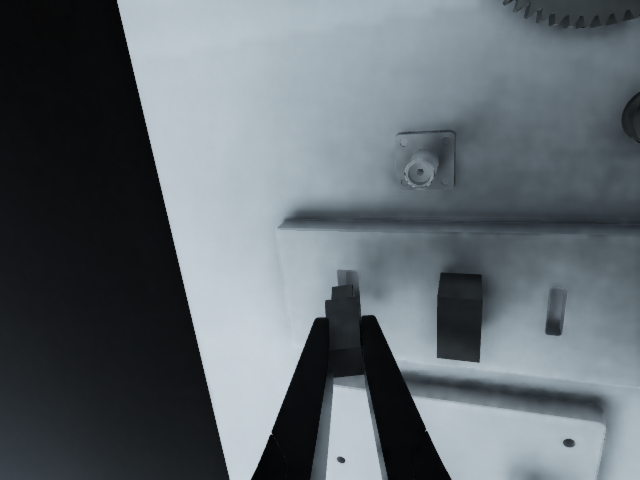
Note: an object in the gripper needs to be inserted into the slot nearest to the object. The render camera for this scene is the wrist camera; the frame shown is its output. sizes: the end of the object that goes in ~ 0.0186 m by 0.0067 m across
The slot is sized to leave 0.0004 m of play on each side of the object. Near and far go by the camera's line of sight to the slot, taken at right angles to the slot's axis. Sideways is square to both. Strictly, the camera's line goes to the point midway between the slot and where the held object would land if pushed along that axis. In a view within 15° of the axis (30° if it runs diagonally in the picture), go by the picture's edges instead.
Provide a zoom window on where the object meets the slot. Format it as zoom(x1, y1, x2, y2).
zoom(270, 240, 430, 400)
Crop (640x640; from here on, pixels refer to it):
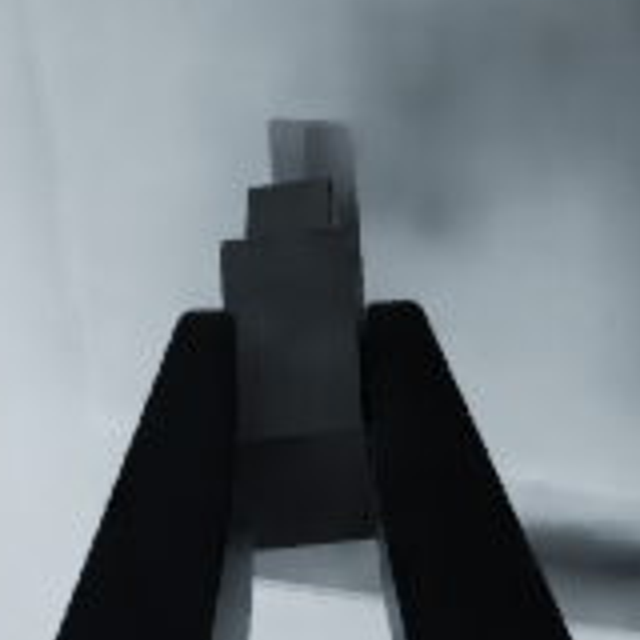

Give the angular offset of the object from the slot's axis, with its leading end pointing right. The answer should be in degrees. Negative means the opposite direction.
-15

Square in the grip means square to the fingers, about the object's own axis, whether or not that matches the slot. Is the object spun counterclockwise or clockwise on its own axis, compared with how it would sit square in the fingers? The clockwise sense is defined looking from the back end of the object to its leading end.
Counterclockwise

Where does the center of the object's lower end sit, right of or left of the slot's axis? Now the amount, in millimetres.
1.4 mm right

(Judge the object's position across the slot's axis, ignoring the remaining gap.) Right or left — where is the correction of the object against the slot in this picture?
Left

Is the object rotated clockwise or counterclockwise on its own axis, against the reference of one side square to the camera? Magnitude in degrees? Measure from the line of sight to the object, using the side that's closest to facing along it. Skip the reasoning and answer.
9° counterclockwise

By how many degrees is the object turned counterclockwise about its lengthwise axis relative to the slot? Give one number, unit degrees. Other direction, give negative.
5

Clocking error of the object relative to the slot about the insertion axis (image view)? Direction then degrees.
CCW 5 deg

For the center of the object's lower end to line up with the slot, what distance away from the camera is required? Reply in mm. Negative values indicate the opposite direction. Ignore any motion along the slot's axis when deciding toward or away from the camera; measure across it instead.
0.9

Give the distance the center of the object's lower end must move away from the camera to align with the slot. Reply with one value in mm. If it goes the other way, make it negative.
0.9

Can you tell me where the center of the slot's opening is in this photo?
(317, 221)

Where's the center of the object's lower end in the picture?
(307, 277)

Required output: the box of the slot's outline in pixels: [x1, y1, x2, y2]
[266, 118, 366, 321]

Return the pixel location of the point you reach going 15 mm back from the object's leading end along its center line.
(307, 393)

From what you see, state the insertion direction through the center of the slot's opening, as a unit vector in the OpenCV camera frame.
[0.31, -0.37, 0.87]

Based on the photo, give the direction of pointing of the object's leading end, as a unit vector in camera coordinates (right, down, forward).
[0.05, -0.43, 0.90]

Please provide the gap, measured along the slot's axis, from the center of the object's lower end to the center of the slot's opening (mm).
9.6

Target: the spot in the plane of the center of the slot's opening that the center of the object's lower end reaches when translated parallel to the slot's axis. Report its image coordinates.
(335, 220)
